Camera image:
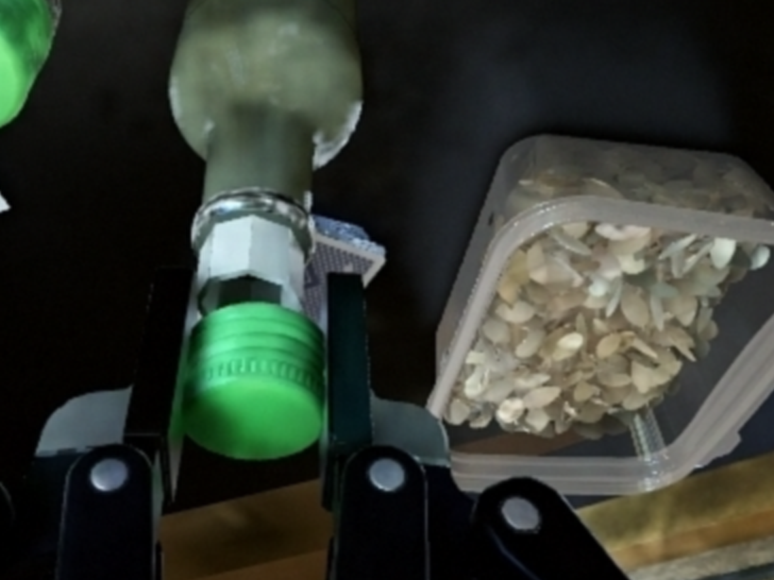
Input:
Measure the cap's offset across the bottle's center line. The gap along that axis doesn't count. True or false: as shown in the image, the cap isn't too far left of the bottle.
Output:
True
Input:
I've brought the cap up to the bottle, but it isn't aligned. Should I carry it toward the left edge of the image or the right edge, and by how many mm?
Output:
The left edge, 2.4 mm
